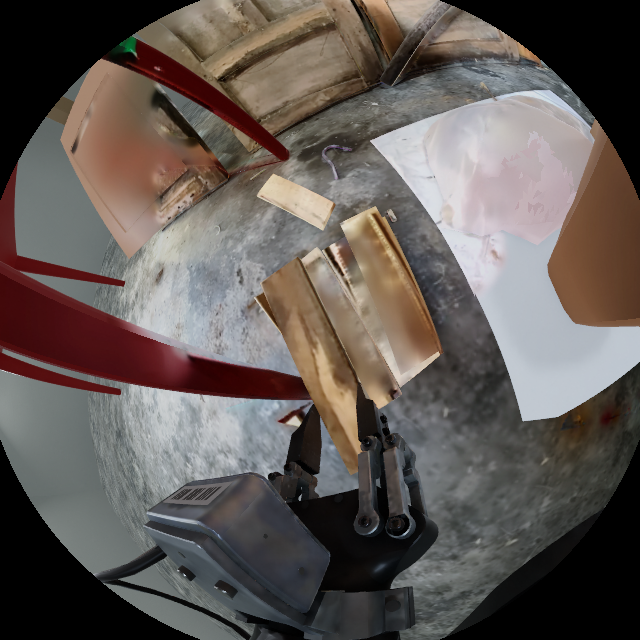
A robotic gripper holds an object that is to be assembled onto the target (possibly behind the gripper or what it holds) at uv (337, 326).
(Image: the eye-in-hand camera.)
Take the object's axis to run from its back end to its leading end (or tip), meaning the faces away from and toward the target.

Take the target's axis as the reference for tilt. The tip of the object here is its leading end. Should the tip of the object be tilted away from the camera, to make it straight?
No
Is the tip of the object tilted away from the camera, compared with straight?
Yes
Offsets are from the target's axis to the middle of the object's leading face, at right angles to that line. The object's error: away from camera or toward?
Toward the camera.
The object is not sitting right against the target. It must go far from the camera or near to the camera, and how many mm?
Far from the camera, by 24.9 mm.
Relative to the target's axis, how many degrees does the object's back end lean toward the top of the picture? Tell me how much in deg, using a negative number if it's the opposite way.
-1
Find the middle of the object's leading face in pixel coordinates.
(326, 363)
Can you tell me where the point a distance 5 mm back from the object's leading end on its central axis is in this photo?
(323, 363)
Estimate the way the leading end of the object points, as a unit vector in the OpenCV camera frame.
[0.38, 0.12, 0.92]
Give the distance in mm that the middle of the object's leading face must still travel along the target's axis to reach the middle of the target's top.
Hard to tell at this size: roughly 63 to 90 mm. A closer look would help.
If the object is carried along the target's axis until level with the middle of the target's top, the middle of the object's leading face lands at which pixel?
(352, 361)
